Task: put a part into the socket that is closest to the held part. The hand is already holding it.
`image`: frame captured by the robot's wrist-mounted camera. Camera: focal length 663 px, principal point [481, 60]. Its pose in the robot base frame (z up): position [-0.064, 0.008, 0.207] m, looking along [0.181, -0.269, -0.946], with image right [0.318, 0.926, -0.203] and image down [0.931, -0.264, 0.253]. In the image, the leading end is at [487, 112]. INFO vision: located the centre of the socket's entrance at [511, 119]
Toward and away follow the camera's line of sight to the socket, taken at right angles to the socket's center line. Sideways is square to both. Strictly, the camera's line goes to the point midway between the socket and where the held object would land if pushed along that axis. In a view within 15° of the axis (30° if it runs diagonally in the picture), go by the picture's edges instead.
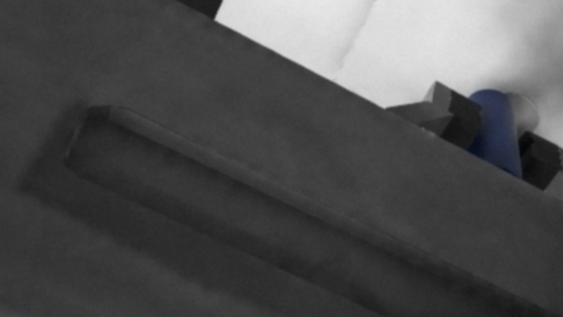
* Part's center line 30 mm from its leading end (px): [489, 158]
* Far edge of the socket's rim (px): [499, 141]
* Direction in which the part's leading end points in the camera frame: [0.00, -0.34, 0.94]
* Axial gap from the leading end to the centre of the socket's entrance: 2 mm
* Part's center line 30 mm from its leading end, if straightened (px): [466, 149]
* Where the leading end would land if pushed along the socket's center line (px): [489, 110]

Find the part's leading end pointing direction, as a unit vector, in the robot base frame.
[-0.15, -0.17, -0.98]

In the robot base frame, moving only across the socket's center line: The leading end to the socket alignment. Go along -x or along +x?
+x

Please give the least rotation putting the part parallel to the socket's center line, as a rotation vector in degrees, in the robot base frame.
[10, -8, 0]

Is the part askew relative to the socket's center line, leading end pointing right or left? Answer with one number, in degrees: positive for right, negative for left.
-13
